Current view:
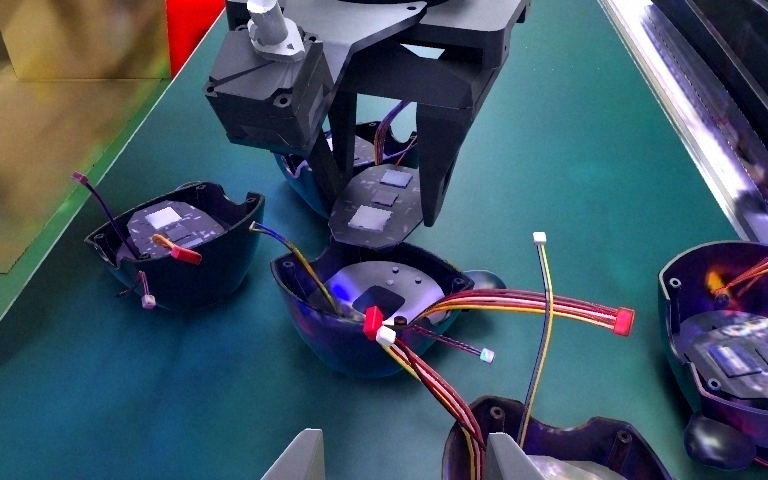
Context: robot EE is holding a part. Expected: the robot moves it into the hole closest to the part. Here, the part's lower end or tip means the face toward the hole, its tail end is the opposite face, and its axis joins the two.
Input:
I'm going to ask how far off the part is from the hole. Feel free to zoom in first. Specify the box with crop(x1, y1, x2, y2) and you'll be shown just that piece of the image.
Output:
crop(290, 140, 510, 360)
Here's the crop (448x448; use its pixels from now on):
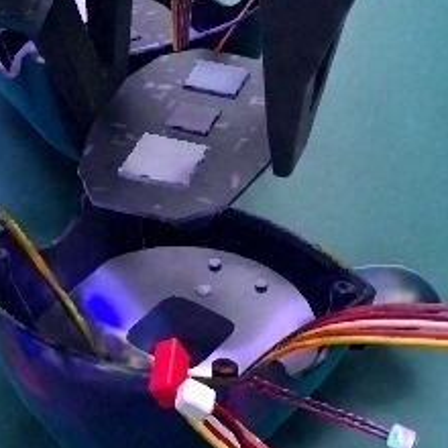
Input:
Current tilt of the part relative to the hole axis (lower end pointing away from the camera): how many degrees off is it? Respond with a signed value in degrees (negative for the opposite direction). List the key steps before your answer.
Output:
If it were straight, the part would be seen about 53° from end-on
It's seen about 52° from end-on
Its tail end leans 53 - 52 = 1° towards the camera, so its lower end points away from the camera
Answer: +1
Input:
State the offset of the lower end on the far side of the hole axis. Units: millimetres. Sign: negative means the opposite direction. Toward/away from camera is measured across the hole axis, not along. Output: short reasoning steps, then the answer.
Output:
Lower end at (189, 216), hole at (180, 331)
Gap along the axis ≈ 27.7 mm
Pushed straight in, it lands at (190, 307)
Its miss has a component of 24.0 px away from the camera
Scale that way ≈ 2.77 px/mm
Offset = 24.0 / 2.77 = 8.7 mm
Answer: +8.7
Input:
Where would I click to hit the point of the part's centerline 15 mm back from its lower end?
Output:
(188, 164)
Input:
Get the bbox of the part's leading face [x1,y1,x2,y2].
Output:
[163, 201, 214, 233]
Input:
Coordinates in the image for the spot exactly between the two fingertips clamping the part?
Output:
(196, 143)
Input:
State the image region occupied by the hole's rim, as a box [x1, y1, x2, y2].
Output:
[118, 291, 242, 374]
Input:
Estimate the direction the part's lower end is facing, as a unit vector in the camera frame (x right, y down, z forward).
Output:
[0.00, 0.79, 0.61]
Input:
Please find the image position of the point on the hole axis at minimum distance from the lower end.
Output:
(178, 240)
